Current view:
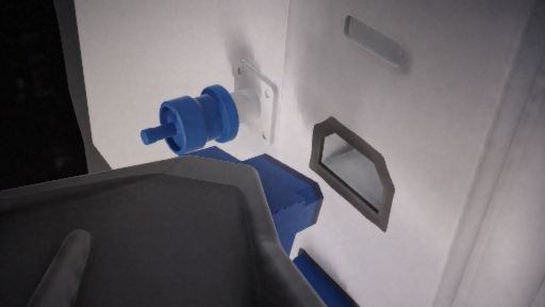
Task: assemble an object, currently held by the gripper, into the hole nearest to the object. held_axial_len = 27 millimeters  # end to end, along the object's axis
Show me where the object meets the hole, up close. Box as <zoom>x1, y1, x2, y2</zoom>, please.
<zoom>170, 80, 390, 300</zoom>
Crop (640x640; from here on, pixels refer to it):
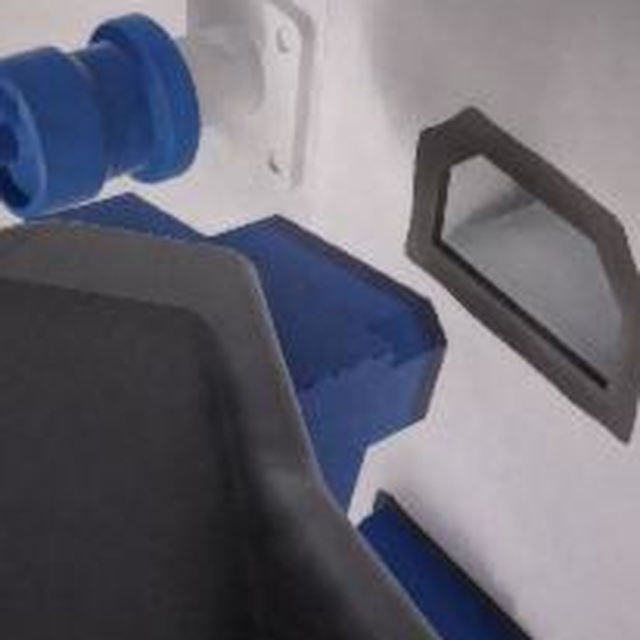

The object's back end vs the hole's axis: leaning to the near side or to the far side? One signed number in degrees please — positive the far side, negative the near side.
-20

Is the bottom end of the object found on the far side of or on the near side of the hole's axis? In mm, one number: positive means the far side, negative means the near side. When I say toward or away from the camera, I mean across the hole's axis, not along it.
2.4

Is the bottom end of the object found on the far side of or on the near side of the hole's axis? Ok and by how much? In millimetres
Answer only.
far side, 2.4 mm

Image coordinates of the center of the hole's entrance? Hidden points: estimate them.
[524, 257]

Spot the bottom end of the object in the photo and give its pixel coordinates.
[338, 306]

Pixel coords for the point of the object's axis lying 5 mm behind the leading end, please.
[290, 326]

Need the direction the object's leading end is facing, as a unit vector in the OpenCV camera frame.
[0.62, -0.21, 0.76]

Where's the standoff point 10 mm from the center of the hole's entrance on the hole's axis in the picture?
[407, 305]

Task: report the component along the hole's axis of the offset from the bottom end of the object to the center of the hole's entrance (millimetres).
13.4 mm

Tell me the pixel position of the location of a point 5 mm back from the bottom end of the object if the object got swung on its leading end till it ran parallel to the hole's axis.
[274, 332]

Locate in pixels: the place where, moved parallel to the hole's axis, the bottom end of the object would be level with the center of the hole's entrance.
[496, 243]

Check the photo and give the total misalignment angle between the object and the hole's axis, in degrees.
20 degrees
